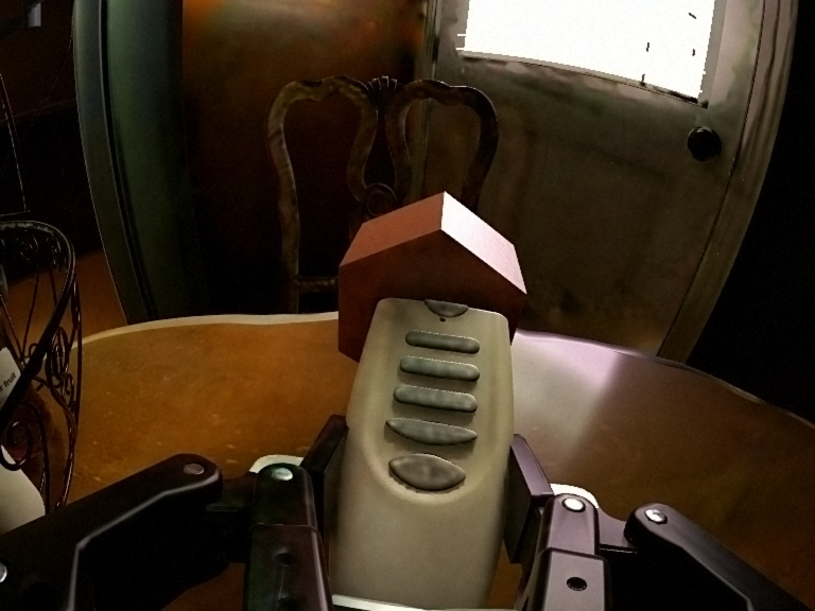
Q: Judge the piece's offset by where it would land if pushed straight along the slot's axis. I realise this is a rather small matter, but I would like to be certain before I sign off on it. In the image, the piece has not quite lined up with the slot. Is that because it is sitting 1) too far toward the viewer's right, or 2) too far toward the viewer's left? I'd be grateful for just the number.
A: 1
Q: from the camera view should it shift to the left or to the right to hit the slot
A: to the left
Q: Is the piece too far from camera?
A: No
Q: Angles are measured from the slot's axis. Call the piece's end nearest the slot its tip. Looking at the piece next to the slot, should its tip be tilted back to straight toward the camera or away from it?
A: Its tip should be tilted back away from the camera.
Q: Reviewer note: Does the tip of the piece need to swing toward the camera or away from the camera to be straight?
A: The tip needs to swing 15° away from the camera.
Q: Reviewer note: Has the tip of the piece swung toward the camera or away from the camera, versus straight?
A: The tip has swung 15° toward the camera.
